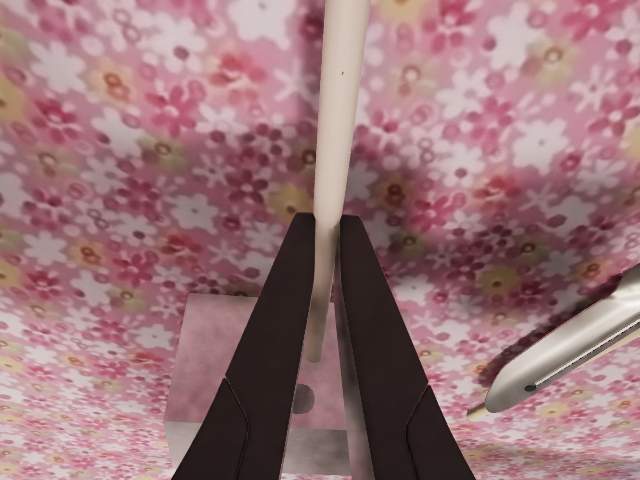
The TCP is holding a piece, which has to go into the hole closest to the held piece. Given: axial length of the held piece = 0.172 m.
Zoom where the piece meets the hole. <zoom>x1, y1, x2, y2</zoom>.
<zoom>200, 290, 390, 480</zoom>
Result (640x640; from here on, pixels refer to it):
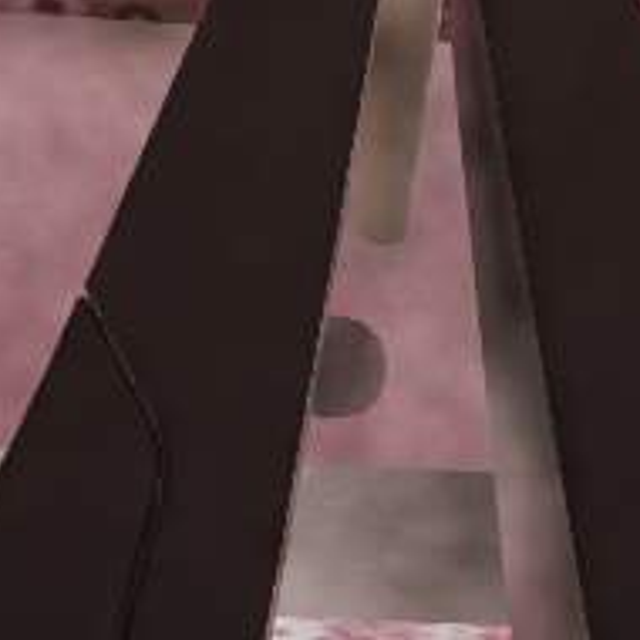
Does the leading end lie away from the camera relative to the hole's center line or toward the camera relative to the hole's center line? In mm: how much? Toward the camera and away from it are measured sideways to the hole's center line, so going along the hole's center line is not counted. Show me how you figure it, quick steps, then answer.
Leading end at (382, 225), hole at (331, 365)
Gap along the axis ≈ 18.3 mm
Pushed straight in, it lands at (359, 334)
Its miss has a component of 35.8 px away from the camera
Scale that way ≈ 11.01 px/mm
Offset = 35.8 / 11.01 = 3.3 mm
=> away, 3.3 mm
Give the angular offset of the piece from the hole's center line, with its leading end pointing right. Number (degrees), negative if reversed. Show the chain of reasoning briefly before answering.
Leading end at (382, 225)
20 mm back along its center line: (396, 78)
If it were straight, that would be at (412, 79)
The difference has a component of 15.5 px left
At about 14.36 px/mm, that's 15.5 / 14.36 = 1.1 mm
Its rear end leans asin(1.1 / 20) = 3° that way, so its leading end points right
=> 3
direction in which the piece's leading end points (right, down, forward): [-0.06, 0.67, 0.74]
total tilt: 3 deg
